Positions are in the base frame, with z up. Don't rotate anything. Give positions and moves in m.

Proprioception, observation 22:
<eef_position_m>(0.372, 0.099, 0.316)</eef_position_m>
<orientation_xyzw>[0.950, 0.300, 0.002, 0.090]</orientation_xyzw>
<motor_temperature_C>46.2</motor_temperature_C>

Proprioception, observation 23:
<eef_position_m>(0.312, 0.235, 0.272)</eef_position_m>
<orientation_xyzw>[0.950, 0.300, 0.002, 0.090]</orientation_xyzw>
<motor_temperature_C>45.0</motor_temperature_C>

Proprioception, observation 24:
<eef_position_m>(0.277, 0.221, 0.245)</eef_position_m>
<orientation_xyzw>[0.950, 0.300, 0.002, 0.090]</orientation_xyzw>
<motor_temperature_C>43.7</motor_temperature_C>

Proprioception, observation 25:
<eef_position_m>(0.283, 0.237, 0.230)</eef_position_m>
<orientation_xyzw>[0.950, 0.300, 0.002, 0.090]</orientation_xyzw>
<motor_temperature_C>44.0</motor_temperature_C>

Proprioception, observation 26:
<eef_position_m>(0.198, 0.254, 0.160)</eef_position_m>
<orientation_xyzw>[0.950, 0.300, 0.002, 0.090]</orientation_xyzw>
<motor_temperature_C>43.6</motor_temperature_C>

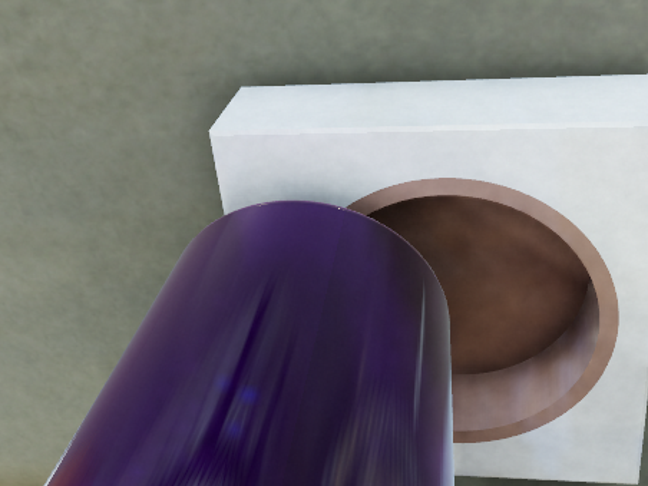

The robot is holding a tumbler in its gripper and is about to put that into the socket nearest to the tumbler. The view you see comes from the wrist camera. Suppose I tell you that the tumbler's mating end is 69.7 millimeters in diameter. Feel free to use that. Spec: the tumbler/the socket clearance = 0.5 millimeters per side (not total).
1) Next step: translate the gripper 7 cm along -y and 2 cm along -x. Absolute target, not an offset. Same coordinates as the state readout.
(0.178, 0.184, 0.160)
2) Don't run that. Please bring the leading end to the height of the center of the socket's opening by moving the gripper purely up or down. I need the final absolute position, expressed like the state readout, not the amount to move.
(0.198, 0.254, 0.157)
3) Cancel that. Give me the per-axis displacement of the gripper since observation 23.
(-0.114, 0.019, -0.112)
